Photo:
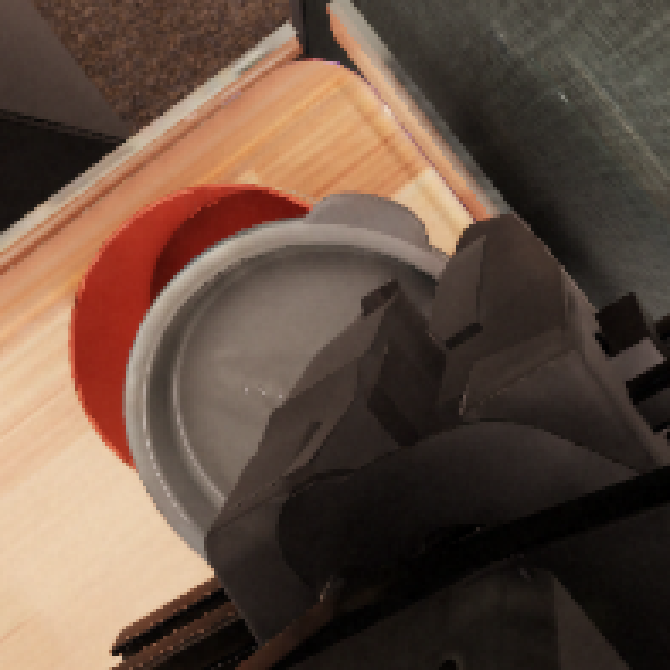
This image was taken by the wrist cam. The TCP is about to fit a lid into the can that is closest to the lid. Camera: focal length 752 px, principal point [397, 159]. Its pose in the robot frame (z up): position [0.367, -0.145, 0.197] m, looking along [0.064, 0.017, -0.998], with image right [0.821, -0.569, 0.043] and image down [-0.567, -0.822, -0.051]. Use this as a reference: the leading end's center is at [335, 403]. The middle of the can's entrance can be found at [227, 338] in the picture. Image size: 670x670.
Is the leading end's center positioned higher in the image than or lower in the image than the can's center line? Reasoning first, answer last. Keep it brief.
Leading end at [335, 403], can at [227, 338]
Gap along the axis ≈ 29.7 mm
Pushed straight in, it lands at [341, 363]
Its miss has a component of 25.8 px toward the bottom of the picture
Scale that way ≈ 4.98 px/mm
Offset = 25.8 / 4.98 = 5.2 mm
Answer: Lower
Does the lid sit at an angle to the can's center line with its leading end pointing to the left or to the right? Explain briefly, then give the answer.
Leading end at [335, 403]
10 mm back along its center line: [324, 436]
If it were straight, that would be at [332, 421]
The difference has a component of 8.8 px to the left
At about 6.64 px/mm, that's 8.8 / 6.64 = 1.3 mm
Its back end leans asin(1.3 / 10) = 7° that way, so its leading end points to the right
Answer: Right
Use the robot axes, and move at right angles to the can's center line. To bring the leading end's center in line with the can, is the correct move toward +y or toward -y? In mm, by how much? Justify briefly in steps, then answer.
Move to the right ≈ -23.0 mm, along [0.82, -0.57, 0.00]
Move toward the bottom of the picture ≈ -5.2 mm, along [-0.57, -0.82, 0.00]
y: -23.0 × -0.57 + -5.2 × -0.82 = 17.4 mm
Answer: +y, 17.4 mm
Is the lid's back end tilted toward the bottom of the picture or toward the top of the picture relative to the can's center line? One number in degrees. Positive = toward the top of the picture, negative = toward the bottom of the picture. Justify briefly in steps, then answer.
Leading end at [335, 403]
10 mm back along its center line: [324, 436]
If it were straight, that would be at [332, 421]
The difference has a component of 15.4 px toward the bottom of the picture
At about 6.73 px/mm, that's 15.4 / 6.73 = 2.3 mm
Its back end leans asin(2.3 / 10) = 13° that way, so its leading end points toward the top of the picture
Answer: -13
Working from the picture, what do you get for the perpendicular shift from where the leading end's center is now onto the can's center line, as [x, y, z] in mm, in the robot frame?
[-15.9, 17.4, 0.0]
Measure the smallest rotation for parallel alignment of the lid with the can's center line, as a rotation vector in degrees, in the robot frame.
[-7, 14, 0]
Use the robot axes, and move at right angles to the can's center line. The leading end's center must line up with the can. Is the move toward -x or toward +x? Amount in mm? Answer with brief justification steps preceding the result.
Move to the right ≈ -23.0 mm, along [0.82, -0.57, 0.00]
Move toward the bottom of the picture ≈ -5.2 mm, along [-0.57, -0.82, 0.00]
x: -23.0 × 0.82 + -5.2 × -0.57 = -15.9 mm
Answer: -x, 15.9 mm
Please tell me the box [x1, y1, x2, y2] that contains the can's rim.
[75, 189, 377, 492]
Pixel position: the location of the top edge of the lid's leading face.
[328, 239]
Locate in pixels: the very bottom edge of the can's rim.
[225, 494]
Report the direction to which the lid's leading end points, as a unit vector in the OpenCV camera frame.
[0.09, -0.18, 0.98]
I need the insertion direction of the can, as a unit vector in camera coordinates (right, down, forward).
[-0.04, 0.05, 1.00]
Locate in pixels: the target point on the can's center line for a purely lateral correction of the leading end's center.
[194, 373]
